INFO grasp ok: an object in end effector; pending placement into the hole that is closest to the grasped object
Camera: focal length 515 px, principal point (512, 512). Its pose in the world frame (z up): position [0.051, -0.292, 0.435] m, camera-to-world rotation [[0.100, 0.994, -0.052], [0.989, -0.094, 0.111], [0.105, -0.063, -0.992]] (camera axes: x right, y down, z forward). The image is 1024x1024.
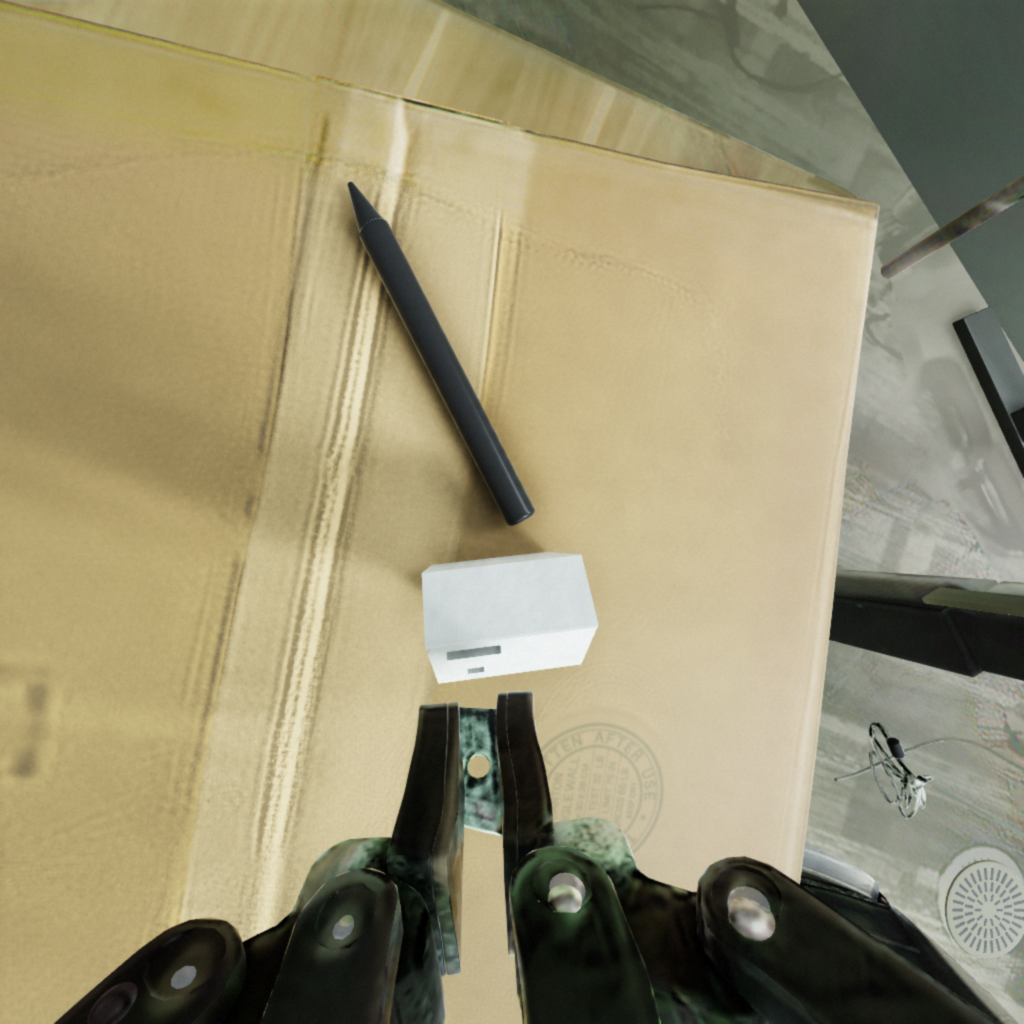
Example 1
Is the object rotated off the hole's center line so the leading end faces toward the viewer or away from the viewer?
away

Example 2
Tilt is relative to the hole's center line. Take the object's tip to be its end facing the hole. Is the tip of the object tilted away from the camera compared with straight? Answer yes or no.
yes

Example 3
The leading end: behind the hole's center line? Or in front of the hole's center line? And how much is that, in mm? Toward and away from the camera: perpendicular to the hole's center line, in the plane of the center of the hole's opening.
1.8 mm behind

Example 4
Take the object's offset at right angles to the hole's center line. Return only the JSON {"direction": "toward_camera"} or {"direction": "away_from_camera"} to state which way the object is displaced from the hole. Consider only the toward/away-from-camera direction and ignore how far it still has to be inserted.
{"direction": "away_from_camera"}

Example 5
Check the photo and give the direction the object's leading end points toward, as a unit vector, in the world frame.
[-0.81, 0.06, -0.58]

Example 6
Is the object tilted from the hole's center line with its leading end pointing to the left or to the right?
right

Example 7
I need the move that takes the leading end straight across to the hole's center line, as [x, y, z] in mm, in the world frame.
[-0.9, 0.5, 1.6]

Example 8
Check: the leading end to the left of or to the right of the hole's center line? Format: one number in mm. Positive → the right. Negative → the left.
-0.5

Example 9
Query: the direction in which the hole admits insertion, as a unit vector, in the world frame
[-0.86, 0.00, -0.51]

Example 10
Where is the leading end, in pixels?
(476, 706)

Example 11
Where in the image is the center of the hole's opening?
(473, 652)

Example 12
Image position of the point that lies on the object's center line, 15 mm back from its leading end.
(479, 779)

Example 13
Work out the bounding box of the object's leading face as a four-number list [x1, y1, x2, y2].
[454, 702, 498, 710]

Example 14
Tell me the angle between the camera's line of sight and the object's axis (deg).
72

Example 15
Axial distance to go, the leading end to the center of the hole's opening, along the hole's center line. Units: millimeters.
11.8 mm

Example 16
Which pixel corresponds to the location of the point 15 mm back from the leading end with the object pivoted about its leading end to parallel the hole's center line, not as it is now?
(484, 779)

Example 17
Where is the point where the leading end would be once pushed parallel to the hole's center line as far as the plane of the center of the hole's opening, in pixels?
(471, 655)

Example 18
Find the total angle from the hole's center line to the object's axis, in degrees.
6
